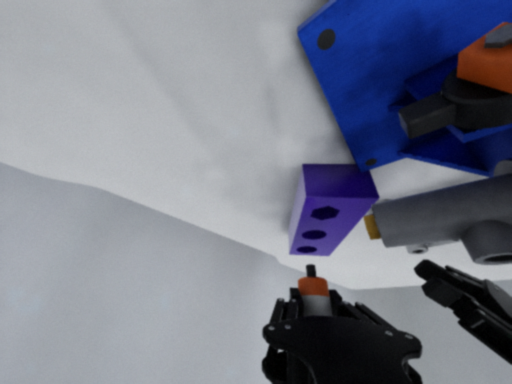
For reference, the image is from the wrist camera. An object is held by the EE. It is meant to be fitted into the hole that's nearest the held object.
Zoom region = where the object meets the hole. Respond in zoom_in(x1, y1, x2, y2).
zoom_in(260, 210, 400, 350)
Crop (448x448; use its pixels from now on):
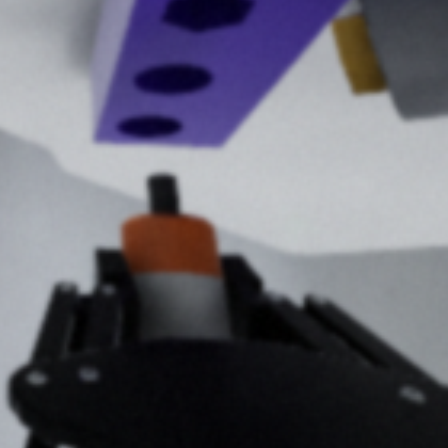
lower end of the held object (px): (161, 176)
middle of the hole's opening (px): (172, 80)
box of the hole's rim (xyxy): [133, 64, 212, 94]
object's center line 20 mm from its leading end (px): (169, 248)
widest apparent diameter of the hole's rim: 79 px
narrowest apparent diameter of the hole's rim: 30 px
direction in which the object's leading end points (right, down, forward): [0.05, -0.81, 0.58]
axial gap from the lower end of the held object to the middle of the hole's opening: 31.8 mm
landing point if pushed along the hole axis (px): (151, 79)
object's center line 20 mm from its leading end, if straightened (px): (168, 248)

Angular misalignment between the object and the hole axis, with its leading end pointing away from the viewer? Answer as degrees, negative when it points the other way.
0

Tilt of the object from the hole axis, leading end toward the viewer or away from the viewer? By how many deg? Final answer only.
0 deg

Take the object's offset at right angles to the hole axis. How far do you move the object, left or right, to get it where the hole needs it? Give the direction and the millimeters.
6.9 mm right

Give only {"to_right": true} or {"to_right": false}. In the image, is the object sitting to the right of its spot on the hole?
{"to_right": false}

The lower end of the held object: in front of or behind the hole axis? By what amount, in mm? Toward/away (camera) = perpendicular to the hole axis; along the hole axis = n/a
Unclear from this view: somewhere between 8.0 mm in front and 4.0 mm behind. A closer look or another angle would help.
